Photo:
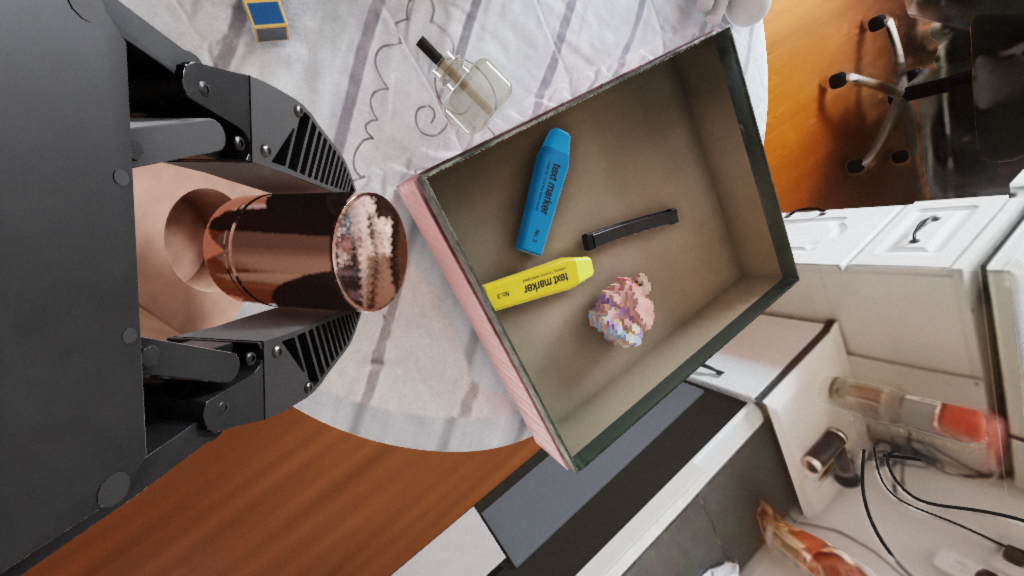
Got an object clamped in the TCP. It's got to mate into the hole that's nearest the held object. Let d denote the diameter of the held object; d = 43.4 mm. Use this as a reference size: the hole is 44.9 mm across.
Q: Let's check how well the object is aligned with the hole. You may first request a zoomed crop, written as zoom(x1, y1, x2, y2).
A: zoom(0, 0, 550, 550)
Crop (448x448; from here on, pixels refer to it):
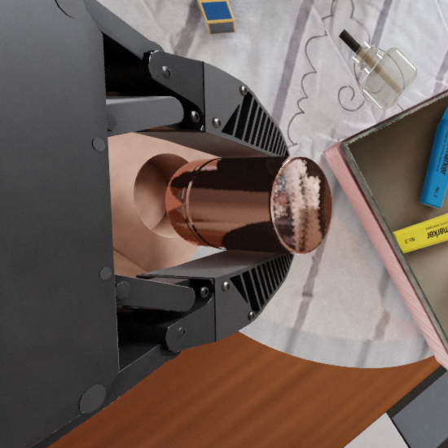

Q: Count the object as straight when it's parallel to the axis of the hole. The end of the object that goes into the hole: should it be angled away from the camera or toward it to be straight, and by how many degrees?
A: Toward the camera, 11°

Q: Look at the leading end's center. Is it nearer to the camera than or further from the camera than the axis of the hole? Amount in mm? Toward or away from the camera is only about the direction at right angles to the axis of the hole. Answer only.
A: 13.9 mm nearer

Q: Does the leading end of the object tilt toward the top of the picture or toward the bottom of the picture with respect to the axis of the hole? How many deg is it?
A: 1° down
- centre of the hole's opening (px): (172, 196)
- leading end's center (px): (208, 203)
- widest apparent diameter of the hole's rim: 84 px
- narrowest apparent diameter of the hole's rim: 70 px
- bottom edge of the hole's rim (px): (173, 237)
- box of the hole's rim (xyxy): [133, 153, 203, 237]
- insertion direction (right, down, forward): [-0.99, -0.05, 0.13]
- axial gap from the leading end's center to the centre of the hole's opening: 32.0 mm
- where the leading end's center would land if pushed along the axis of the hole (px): (150, 201)
